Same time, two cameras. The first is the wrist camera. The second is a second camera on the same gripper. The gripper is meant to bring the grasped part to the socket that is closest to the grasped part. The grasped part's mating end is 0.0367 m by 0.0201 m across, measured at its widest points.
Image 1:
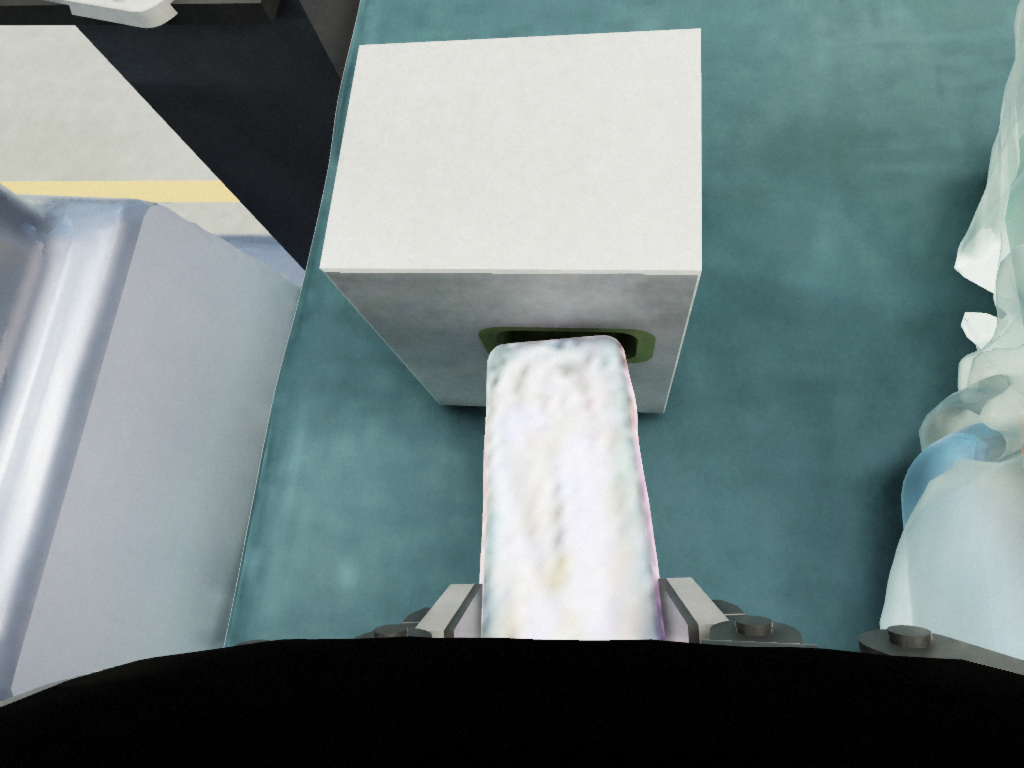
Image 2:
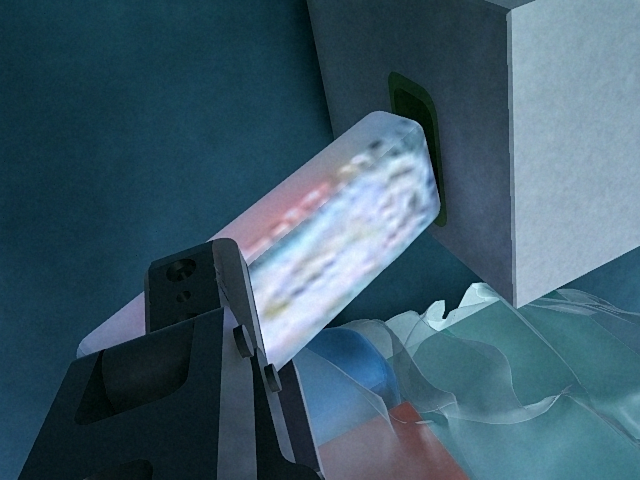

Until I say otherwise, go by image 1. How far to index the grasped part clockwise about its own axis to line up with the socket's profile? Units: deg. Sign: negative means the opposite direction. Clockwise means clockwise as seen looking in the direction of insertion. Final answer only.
-0.9
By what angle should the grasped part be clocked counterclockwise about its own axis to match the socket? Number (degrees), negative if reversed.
0.9
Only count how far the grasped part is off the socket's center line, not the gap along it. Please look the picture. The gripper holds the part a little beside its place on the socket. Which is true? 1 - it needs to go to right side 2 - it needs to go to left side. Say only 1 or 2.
1
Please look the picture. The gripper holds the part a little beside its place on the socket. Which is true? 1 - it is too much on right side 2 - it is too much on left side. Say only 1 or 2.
2
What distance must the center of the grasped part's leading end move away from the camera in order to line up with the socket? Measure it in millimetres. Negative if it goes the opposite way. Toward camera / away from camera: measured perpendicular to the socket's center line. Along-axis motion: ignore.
5.4
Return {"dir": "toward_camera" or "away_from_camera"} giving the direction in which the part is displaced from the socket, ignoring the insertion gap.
{"dir": "toward_camera"}
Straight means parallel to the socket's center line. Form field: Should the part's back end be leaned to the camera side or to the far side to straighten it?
The back end should be leaned 17.3° to the far side.
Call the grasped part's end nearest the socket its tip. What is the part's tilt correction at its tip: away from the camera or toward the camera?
The tip needs 17.3° toward the camera.
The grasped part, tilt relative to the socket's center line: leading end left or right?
Left
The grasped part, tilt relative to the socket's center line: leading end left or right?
Left
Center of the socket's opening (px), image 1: (567, 346)
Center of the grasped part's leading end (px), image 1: (556, 354)
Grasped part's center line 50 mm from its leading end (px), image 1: (567, 533)
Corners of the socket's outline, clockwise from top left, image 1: (492, 330), (638, 332), (636, 360), (504, 357)
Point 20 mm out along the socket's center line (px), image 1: (562, 416)
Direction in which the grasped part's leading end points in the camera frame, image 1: [-0.01, -0.82, 0.57]
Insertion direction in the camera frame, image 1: [0.08, -0.95, 0.29]
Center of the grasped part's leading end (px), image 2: (413, 158)
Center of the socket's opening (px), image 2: (417, 152)
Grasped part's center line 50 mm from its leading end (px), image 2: (289, 268)
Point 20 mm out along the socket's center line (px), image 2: (358, 177)
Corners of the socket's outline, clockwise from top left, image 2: (391, 82), (431, 106), (442, 219), (406, 189)
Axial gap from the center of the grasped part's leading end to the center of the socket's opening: 4.5 mm
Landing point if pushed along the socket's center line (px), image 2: (427, 153)
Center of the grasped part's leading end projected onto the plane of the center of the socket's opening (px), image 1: (557, 338)
